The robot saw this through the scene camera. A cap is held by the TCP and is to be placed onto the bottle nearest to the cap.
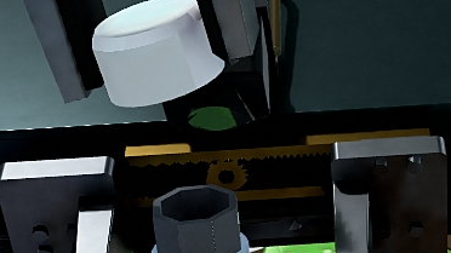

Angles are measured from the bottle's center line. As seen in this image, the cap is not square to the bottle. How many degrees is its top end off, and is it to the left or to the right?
11 degrees, to the left

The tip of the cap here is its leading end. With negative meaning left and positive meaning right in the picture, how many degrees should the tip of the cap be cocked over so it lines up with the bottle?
-11°

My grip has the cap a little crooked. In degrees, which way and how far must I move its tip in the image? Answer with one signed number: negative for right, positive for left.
11°

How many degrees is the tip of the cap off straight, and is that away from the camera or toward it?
3°, toward the camera

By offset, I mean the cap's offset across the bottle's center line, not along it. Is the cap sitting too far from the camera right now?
No

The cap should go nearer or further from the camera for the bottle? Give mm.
Further, 1.2 mm.

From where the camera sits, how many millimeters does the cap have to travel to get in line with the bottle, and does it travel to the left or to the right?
2.2 mm, to the right

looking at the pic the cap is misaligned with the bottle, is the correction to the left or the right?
to the right
